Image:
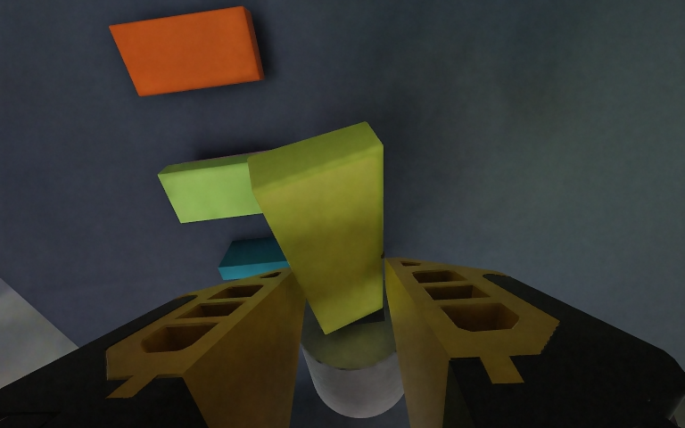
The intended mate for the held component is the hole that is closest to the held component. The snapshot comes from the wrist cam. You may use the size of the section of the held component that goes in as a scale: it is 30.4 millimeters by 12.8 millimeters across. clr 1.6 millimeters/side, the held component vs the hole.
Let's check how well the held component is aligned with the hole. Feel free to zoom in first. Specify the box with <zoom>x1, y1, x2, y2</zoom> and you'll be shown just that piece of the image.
<zoom>200, 20, 570, 390</zoom>
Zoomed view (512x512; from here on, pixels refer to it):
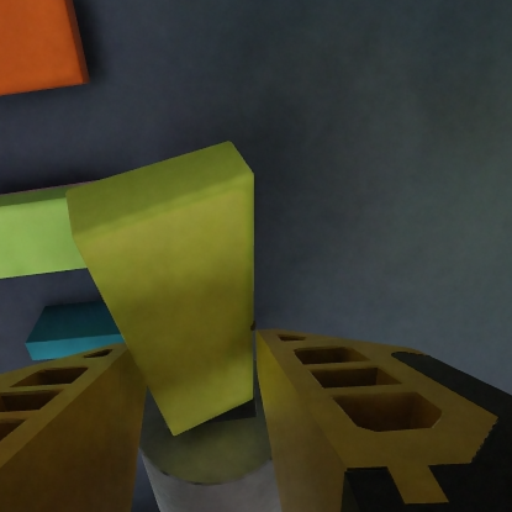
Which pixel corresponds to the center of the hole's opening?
(210, 405)
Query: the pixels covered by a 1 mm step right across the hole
2.7
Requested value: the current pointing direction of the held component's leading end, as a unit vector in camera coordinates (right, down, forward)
[0.11, 0.64, 0.76]
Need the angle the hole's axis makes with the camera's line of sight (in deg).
40
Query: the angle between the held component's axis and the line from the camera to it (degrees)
21
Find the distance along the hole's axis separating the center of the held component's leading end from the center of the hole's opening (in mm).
7
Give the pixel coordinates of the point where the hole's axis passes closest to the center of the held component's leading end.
(208, 391)
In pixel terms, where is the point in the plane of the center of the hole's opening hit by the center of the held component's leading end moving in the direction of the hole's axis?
(211, 415)
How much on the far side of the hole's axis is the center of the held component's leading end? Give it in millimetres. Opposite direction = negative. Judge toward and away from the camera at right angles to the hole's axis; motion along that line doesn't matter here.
-4
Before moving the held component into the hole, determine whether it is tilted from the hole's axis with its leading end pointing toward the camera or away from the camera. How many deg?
19° away
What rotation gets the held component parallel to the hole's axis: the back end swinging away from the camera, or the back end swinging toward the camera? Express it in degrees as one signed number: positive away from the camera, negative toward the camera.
19
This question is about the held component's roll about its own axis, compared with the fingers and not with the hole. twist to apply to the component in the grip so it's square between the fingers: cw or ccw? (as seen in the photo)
cw
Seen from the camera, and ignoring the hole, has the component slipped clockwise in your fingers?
No
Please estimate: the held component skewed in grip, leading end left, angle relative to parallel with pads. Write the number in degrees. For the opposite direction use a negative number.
0
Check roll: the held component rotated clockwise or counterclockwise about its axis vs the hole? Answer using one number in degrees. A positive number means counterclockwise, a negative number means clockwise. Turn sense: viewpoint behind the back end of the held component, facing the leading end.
18
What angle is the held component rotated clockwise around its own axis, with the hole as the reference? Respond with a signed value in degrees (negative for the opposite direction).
-18
